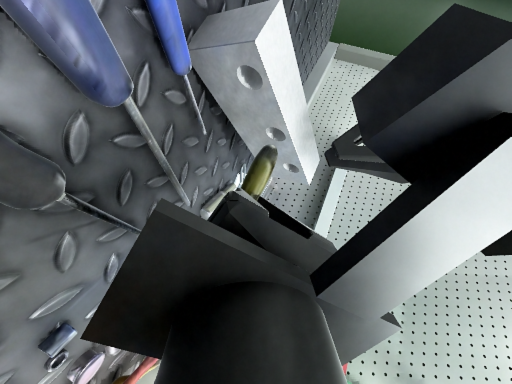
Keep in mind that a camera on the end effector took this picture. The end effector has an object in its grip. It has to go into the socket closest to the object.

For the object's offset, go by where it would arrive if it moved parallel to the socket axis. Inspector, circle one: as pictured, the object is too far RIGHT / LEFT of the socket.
Right

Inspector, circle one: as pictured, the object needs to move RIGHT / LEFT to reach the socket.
Left

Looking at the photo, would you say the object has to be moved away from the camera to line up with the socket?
Yes

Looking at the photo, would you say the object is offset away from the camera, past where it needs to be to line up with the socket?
No
